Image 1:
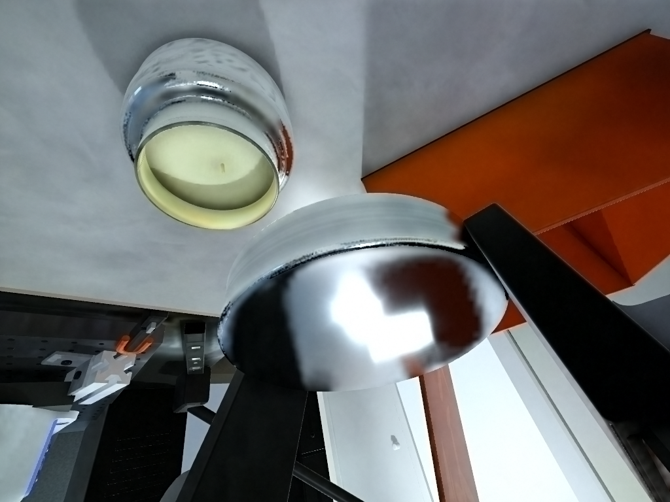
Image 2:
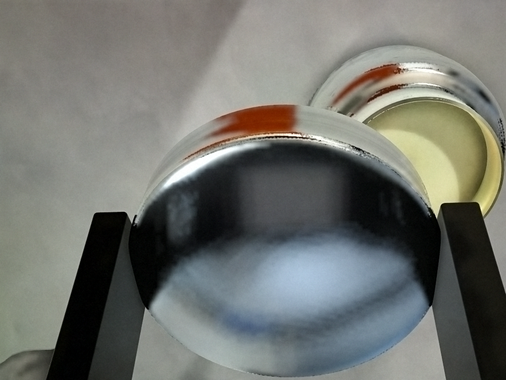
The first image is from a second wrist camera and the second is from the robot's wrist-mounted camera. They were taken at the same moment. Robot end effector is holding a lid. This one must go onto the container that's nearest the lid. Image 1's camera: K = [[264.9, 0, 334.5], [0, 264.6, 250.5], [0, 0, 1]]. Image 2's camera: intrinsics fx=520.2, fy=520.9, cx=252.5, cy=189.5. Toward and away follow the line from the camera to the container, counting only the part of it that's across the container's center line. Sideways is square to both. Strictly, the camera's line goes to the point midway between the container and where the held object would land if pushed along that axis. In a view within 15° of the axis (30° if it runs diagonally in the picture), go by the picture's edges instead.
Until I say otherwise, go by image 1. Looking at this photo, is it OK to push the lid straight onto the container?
Not yet. Swing the lid's rear end 7.2 deg right and 7.5 deg away from the camera, pivoting on its leading end. Shift the lid 42.9 mm left and 22.5 mm away from the camera. Then slide it straight on.
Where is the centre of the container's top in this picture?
(213, 186)
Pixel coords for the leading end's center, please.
(356, 296)
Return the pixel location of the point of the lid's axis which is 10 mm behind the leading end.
(362, 331)
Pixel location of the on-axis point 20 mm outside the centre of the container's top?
(210, 217)
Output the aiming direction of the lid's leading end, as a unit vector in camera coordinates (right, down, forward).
[-0.10, -0.70, 0.71]
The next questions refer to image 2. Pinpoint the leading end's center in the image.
(283, 237)
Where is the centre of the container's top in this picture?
(418, 178)
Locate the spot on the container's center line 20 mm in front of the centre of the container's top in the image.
(432, 200)
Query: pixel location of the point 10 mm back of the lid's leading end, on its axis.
(282, 266)
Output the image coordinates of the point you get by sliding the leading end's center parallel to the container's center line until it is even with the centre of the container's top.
(288, 141)
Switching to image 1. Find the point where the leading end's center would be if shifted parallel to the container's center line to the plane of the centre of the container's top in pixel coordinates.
(311, 142)
